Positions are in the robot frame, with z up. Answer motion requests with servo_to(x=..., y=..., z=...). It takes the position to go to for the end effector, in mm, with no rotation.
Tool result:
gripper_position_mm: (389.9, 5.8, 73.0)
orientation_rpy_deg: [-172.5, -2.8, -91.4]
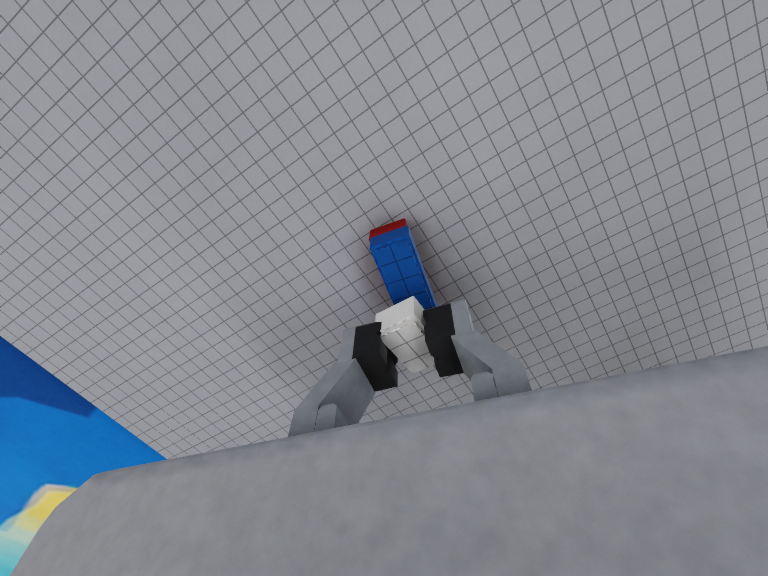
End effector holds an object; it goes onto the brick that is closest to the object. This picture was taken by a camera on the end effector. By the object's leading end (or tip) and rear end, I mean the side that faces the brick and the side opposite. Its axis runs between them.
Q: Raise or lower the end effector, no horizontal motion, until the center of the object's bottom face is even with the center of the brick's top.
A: servo_to(x=389.9, y=5.8, z=57.0)
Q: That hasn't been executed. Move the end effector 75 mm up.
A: servo_to(x=389.9, y=5.8, z=148.0)
